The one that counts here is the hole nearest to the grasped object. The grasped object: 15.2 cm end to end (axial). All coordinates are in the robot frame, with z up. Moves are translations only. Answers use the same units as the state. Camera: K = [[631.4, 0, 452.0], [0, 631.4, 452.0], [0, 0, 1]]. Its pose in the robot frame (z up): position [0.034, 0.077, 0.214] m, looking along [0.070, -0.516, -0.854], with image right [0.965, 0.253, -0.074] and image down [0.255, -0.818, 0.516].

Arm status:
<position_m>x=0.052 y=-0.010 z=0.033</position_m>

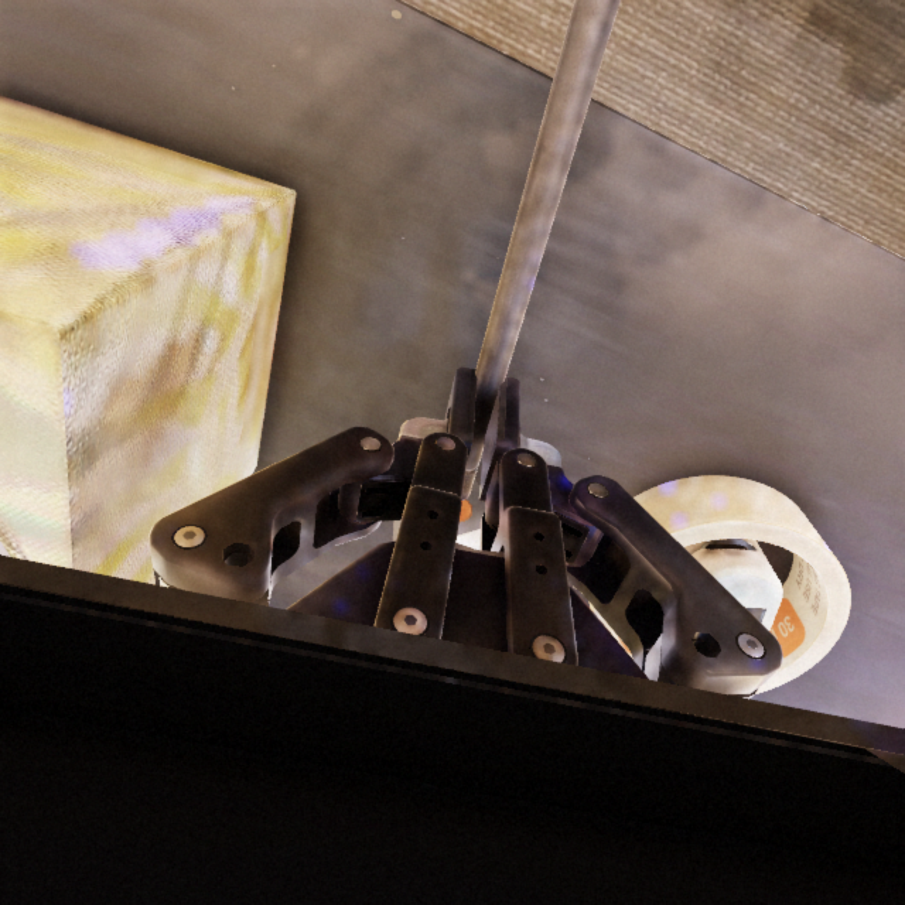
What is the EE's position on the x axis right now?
0.052
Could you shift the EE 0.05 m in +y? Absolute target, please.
x=0.052 y=0.040 z=0.033
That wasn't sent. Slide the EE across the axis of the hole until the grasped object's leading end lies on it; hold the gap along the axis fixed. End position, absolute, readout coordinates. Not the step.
x=0.051 y=-0.011 z=0.038
